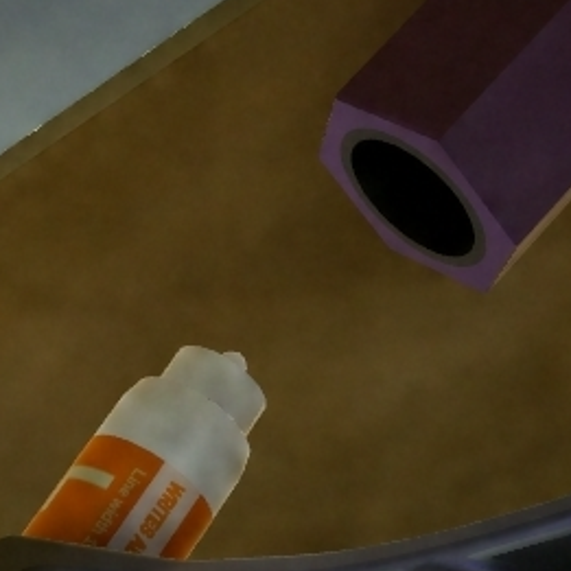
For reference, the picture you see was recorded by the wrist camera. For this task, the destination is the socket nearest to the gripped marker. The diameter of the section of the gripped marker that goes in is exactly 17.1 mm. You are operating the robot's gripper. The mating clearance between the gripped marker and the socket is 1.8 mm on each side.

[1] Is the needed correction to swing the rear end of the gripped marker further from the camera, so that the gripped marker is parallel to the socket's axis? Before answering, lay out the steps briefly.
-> If it were straight, the gripped marker would be seen about 74° from end-on
It's seen about 65° from end-on
Its rear end leans 74 - 65 = 9° nearer to the camera, so its leading end points further from the camera
=> Yes
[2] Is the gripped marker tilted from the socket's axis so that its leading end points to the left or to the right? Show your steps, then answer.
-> Leading end at (239, 355)
20 mm back along its center line: (150, 482)
If it were straight, that would be at (128, 473)
The difference has a component of 21.8 px to the right
At about 8.47 px/mm, that's 21.8 / 8.47 = 2.6 mm
Its rear end leans asin(2.6 / 20) = 7° that way, so its leading end points to the left
=> Left
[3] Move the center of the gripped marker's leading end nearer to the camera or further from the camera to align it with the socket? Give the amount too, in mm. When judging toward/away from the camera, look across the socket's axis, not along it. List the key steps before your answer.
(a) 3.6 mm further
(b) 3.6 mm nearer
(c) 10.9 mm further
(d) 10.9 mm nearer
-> Leading end at (239, 355), socket at (411, 199)
Gap along the axis ≈ 35.1 mm
Pushed straight in, it lands at (422, 158)
Its miss has a component of 37.3 px nearer to the camera
Scale that way ≈ 3.41 px/mm
Offset = 37.3 / 3.41 = 10.9 mm
=> c
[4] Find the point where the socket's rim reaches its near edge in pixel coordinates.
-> (436, 173)
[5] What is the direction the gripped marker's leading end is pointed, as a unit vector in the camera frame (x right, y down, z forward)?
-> [0.54, -0.77, 0.33]
